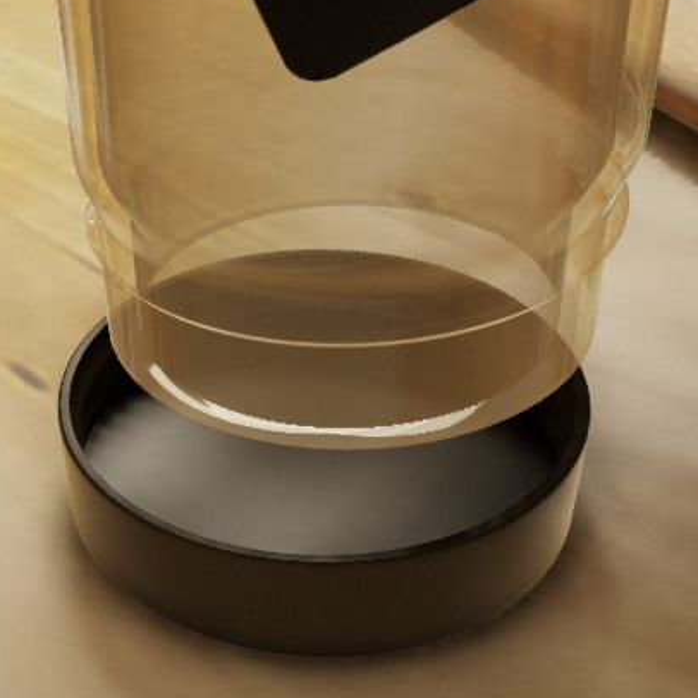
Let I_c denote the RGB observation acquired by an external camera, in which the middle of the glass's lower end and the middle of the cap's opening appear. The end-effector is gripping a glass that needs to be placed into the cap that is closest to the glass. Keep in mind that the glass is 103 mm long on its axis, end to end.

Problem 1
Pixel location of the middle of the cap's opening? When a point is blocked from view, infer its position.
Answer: (310, 384)
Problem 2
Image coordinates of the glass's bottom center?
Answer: (340, 304)
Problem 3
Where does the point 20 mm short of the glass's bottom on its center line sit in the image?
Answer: (343, 114)
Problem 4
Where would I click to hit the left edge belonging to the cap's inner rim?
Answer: (69, 381)
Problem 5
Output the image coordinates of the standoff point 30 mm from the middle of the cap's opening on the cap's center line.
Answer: (313, 100)
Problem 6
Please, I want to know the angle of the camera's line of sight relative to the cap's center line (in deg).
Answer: 52°
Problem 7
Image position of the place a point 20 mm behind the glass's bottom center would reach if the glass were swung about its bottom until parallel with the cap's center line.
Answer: (345, 116)
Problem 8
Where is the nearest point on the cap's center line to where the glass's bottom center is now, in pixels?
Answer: (310, 334)
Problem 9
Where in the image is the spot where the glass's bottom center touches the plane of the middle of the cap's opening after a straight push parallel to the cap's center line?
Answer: (338, 353)
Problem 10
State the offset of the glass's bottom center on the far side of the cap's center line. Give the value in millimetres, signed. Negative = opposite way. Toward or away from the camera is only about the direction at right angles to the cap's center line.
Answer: 5.0
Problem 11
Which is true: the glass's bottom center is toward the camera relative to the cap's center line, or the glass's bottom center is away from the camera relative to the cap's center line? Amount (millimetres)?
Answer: away, 5.0 mm
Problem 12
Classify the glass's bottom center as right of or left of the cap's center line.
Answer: right
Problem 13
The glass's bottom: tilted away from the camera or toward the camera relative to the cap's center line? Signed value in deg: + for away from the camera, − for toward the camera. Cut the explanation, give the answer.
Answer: -1
